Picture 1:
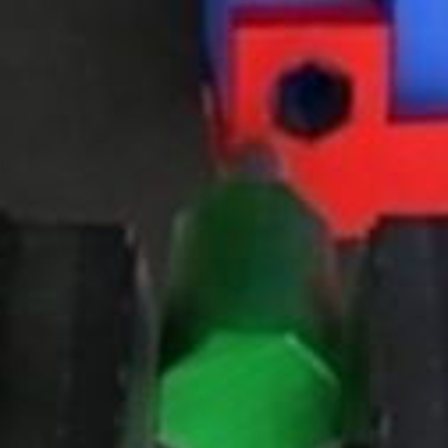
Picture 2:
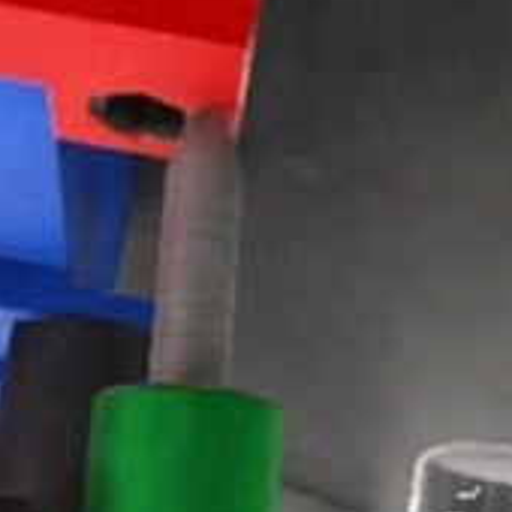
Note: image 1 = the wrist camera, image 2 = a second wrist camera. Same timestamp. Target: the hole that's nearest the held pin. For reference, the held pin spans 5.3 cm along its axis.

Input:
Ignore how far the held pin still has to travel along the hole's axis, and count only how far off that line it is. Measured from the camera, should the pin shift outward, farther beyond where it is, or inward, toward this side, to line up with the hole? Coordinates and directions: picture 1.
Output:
Inward
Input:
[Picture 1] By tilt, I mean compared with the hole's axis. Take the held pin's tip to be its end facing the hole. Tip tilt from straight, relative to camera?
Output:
2° away from the camera.
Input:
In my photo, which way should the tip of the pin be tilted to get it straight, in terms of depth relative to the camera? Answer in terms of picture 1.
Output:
Toward the camera
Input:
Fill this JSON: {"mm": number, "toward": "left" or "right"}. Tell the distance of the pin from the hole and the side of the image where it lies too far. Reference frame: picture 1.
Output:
{"mm": 6.9, "toward": "left"}
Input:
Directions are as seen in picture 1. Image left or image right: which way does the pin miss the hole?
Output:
Image left
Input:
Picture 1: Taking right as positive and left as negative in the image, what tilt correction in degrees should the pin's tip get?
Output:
-6°
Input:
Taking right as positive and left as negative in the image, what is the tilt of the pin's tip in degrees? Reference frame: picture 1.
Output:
6°
